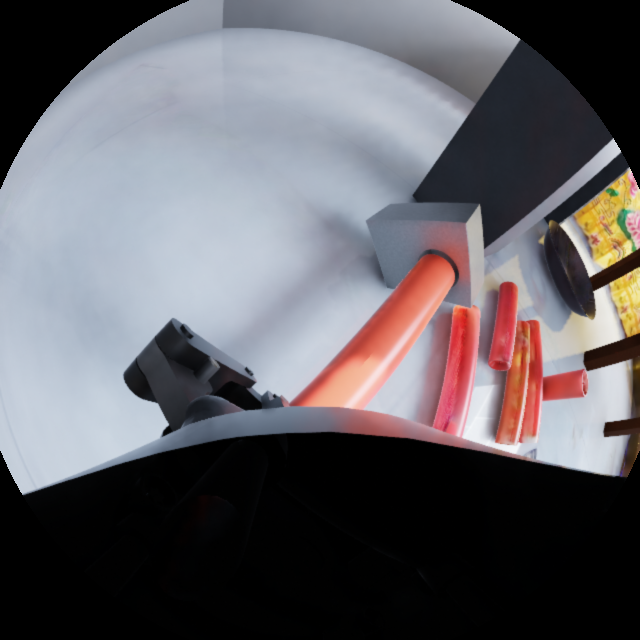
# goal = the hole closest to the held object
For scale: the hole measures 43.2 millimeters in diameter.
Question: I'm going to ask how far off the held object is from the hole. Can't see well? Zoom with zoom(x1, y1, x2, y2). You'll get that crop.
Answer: zoom(310, 210, 490, 390)
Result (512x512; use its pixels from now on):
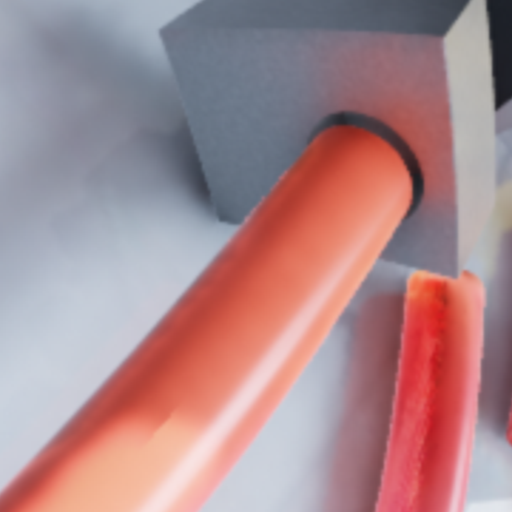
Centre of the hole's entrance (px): (363, 170)
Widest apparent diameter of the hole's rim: 132 px
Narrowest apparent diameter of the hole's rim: 95 px
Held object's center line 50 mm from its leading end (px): (287, 269)
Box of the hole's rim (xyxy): [306, 111, 423, 224]
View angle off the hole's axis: 41 degrees
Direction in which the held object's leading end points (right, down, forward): [0.68, -0.65, 0.33]
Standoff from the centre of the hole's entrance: 0.5 mm
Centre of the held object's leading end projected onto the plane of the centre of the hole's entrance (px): (361, 174)
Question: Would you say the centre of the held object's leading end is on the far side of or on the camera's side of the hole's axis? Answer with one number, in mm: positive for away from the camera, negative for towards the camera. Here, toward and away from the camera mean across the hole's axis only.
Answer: 2.0
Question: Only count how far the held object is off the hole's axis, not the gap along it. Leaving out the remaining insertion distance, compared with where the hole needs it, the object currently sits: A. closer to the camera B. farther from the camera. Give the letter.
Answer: B
